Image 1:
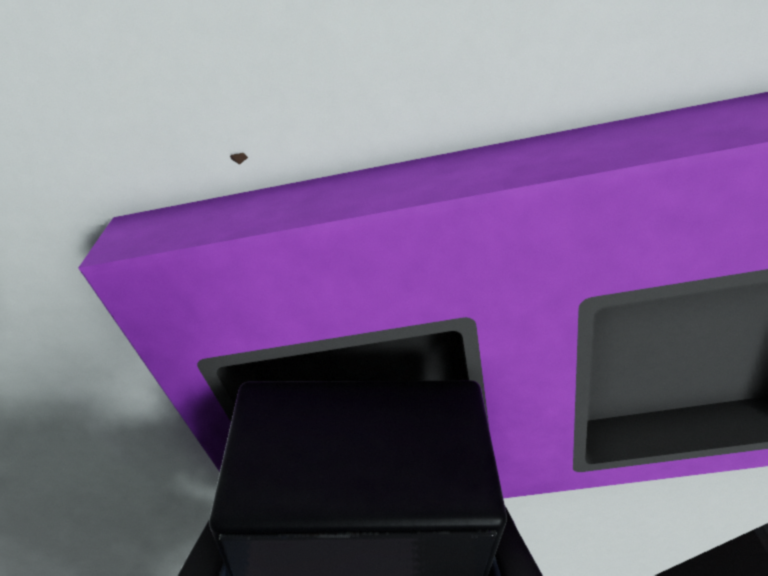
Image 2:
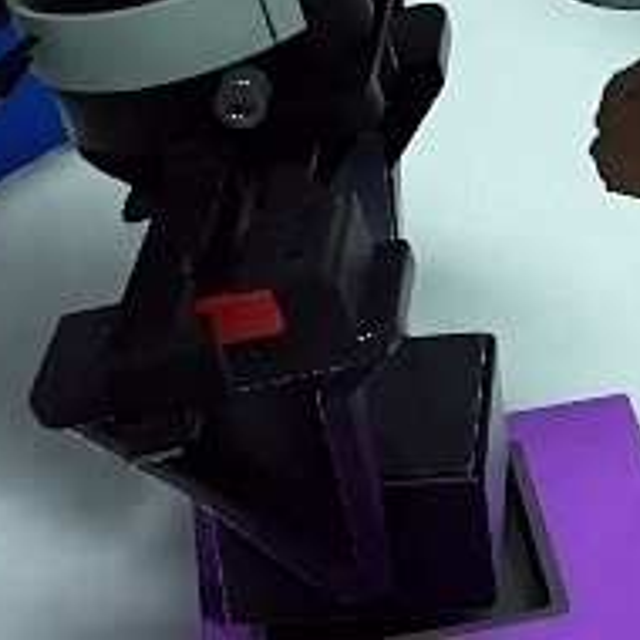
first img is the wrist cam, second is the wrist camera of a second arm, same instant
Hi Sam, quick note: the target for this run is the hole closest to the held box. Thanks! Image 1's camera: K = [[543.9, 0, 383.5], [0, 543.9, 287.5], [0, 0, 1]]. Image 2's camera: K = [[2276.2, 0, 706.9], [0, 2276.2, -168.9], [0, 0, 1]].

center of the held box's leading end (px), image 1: [361, 448]

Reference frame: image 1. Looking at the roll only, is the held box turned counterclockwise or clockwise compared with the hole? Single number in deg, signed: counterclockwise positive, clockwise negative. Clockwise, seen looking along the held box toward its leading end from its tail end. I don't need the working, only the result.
-12

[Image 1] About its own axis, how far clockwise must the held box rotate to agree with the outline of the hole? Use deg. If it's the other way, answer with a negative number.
-12
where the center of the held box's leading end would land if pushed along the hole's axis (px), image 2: [375, 547]
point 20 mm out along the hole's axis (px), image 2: [389, 462]
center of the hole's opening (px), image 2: [396, 547]
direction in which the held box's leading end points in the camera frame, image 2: [0.05, 0.93, 0.36]

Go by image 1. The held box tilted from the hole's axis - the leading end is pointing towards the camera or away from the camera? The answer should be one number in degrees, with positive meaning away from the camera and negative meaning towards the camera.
-1
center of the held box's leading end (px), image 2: [374, 537]
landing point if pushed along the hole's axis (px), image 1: [361, 440]
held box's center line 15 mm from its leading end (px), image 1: [360, 511]

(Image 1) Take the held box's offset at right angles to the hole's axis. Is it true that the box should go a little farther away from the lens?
No

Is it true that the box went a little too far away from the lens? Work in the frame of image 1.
Yes
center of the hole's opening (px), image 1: [363, 429]

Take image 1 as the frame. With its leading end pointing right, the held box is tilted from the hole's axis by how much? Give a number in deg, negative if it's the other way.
0
